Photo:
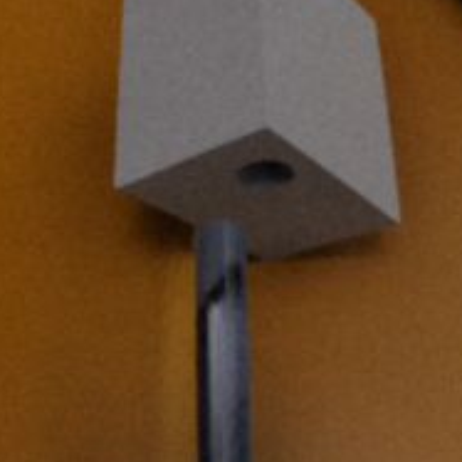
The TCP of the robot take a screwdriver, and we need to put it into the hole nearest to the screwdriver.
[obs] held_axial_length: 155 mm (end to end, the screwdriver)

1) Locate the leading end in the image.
(219, 231)
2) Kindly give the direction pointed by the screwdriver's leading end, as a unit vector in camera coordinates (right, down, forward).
[-0.02, -0.98, 0.19]
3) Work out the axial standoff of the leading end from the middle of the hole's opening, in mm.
9.8 mm
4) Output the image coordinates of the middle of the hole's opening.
(265, 174)
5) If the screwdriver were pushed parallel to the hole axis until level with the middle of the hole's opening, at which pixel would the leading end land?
(218, 169)
